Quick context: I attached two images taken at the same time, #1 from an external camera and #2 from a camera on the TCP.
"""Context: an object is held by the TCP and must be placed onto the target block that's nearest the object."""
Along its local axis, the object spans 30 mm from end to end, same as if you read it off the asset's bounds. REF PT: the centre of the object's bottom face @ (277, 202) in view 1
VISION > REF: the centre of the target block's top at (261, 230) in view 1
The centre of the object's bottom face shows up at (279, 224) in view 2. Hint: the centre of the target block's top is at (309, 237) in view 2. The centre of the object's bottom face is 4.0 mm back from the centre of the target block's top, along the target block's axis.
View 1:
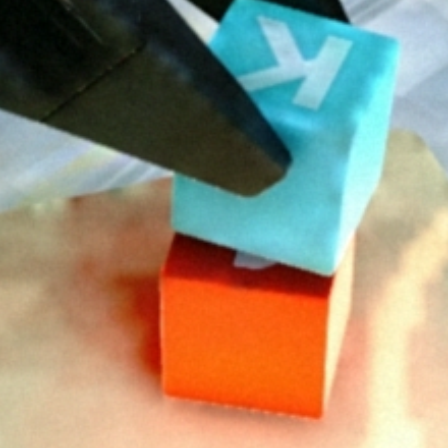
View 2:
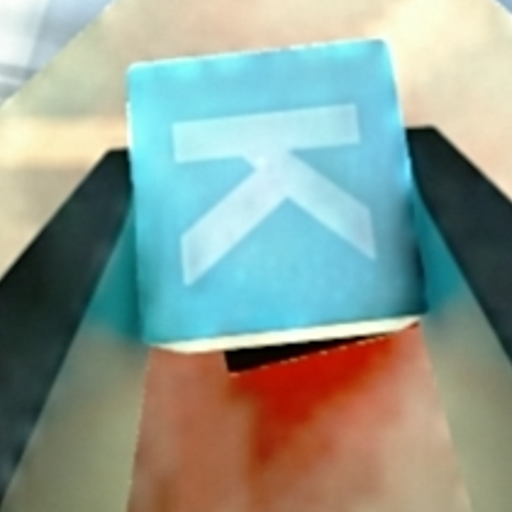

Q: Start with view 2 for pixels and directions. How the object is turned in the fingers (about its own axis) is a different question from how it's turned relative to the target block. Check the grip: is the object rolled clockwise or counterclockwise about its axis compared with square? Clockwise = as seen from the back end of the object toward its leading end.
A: Counterclockwise

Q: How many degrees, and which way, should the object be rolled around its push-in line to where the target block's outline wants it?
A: 8° counterclockwise.

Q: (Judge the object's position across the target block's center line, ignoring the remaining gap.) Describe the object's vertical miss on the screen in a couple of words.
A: Too far up

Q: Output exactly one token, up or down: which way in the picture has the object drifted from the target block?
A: up
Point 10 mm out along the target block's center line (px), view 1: (261, 186)
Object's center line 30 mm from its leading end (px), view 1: (292, 65)
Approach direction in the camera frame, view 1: [-0.07, 0.71, 0.70]
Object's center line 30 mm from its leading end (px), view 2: (271, 183)
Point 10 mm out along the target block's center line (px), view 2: (309, 231)
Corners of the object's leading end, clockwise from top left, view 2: (163, 128), (374, 104), (406, 329), (178, 353)
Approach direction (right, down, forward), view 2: [0.04, 0.30, 0.95]
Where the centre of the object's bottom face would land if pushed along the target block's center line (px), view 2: (280, 227)
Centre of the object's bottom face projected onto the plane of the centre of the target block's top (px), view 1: (277, 219)

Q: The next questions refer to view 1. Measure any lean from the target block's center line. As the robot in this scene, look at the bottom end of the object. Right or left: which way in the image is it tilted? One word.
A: left

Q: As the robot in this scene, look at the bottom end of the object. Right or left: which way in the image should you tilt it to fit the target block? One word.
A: right
